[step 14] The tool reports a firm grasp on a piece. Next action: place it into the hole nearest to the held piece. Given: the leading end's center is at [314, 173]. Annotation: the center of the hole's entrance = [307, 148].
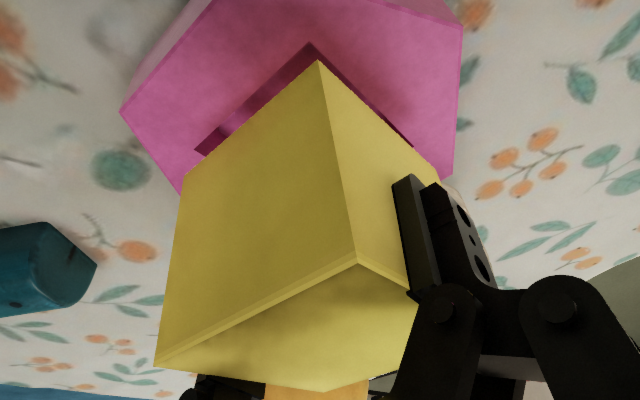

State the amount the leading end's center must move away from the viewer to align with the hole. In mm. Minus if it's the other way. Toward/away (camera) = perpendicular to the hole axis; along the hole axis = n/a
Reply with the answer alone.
9.0
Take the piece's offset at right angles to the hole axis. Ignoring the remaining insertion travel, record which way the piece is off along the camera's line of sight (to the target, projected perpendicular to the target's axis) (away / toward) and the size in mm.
Toward, 9.0 mm
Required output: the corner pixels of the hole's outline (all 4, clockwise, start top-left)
[193, 149], [310, 39], [414, 146], [305, 218]
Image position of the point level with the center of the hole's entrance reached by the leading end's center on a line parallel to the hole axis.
[308, 131]
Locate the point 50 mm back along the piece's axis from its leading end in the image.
[327, 290]
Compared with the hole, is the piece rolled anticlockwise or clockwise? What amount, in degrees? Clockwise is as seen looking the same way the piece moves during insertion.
0°
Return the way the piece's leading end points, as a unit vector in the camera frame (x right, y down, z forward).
[-0.10, -0.78, 0.62]
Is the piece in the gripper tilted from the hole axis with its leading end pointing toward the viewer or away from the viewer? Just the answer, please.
toward
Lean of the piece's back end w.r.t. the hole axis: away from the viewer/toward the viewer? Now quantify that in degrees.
away, 3°
